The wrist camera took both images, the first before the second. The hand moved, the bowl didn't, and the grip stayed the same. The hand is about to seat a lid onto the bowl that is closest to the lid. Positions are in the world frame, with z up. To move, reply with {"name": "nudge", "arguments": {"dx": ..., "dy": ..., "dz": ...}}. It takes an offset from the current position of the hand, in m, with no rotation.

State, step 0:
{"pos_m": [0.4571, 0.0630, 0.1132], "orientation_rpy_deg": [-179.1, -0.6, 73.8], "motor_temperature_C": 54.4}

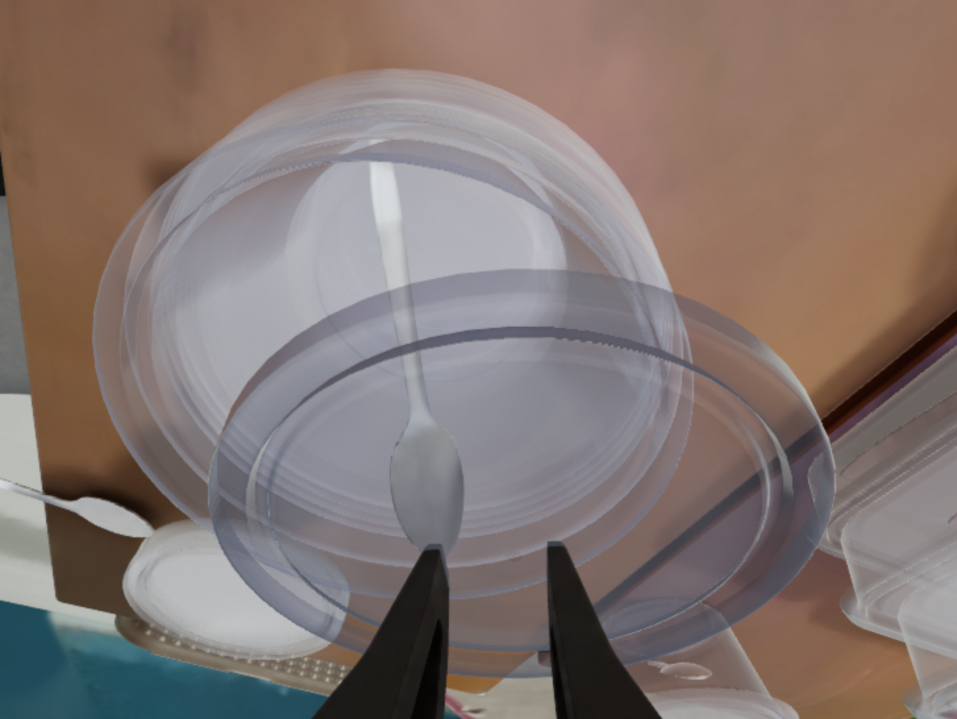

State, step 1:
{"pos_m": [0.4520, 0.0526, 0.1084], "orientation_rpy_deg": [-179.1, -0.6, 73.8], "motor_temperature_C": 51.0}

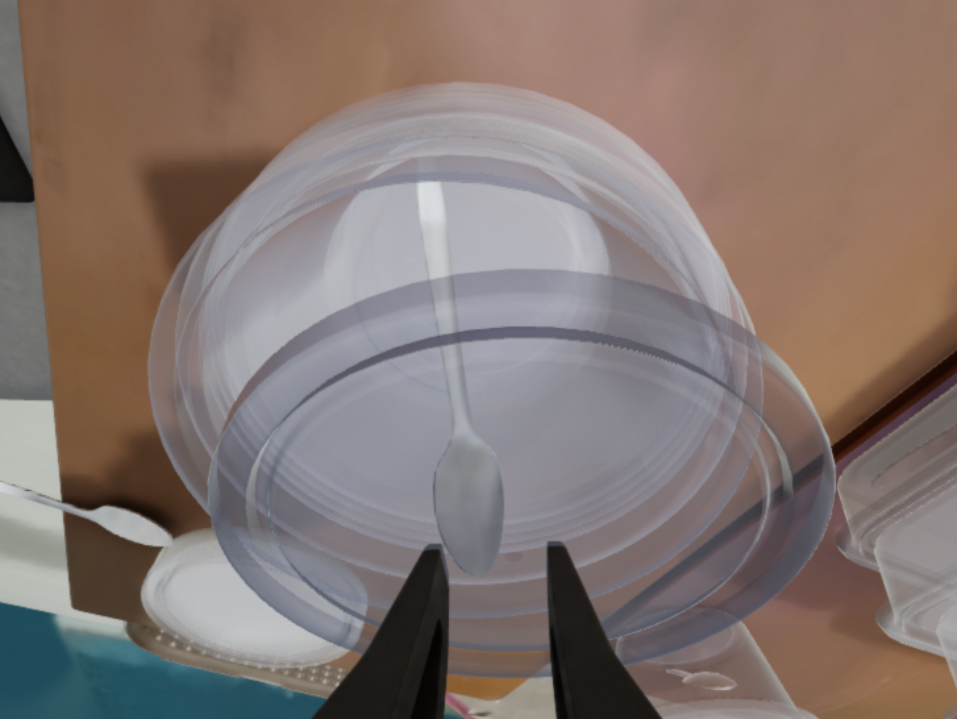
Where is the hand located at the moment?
[0.4520, 0.0526, 0.1084]

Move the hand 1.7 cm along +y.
{"name": "nudge", "arguments": {"dx": 0.0000, "dy": 0.0170, "dz": 0.0000}}
